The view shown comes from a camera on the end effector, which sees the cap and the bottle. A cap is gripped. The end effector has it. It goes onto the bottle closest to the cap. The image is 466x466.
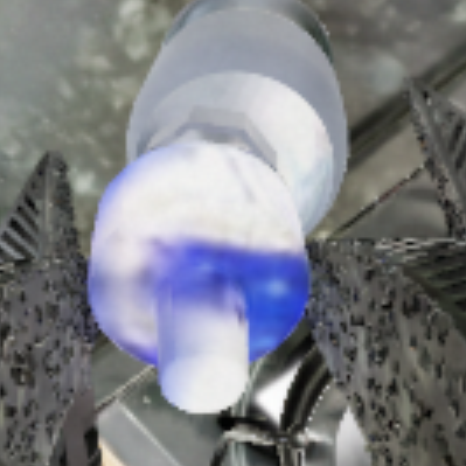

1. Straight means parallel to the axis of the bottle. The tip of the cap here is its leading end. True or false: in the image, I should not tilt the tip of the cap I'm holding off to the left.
True
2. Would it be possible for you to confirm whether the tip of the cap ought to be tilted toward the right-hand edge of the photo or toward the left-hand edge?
It ought to be tilted toward the right-hand edge.
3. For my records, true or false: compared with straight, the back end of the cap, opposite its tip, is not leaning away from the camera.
False
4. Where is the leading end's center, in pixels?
(196, 228)
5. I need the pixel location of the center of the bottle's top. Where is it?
(207, 189)
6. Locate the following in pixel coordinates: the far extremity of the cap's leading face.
(176, 307)
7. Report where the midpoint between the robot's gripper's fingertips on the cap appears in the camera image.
(197, 246)
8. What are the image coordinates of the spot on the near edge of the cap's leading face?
(219, 141)
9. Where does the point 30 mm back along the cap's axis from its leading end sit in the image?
(203, 377)
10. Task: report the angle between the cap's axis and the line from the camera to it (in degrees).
34.2 degrees
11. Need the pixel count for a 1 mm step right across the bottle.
5.9
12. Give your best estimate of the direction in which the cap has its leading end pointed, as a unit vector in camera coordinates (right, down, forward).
[-0.03, -0.43, 0.90]
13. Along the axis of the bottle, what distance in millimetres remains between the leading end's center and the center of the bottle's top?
17.4 mm
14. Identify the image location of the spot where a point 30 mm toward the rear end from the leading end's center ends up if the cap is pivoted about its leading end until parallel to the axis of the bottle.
(174, 327)
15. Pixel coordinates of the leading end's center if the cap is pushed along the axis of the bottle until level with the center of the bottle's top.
(205, 191)
